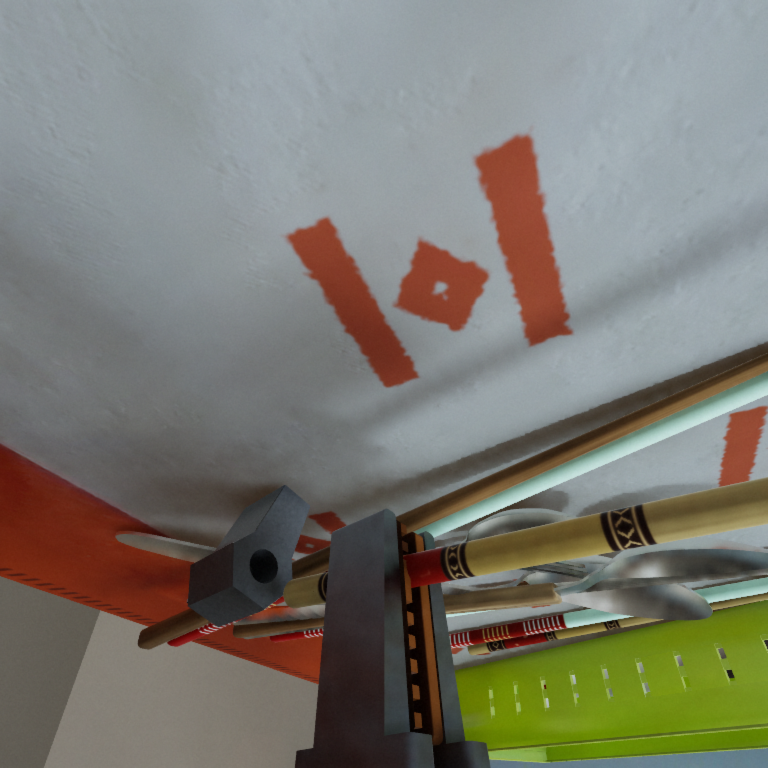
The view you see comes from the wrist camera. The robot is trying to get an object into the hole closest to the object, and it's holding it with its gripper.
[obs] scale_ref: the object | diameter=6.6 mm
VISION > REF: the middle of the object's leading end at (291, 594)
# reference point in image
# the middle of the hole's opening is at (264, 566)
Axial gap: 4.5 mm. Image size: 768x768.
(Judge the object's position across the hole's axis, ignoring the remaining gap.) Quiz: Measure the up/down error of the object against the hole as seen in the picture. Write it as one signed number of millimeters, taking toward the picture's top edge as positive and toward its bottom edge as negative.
-9 mm

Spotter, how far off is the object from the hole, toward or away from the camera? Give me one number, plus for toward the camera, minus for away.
-2 mm

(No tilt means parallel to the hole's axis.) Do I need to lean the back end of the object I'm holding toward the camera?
Yes.

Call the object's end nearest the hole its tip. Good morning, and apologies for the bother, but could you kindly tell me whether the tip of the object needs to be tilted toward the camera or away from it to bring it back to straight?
Away
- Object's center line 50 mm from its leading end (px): (466, 559)
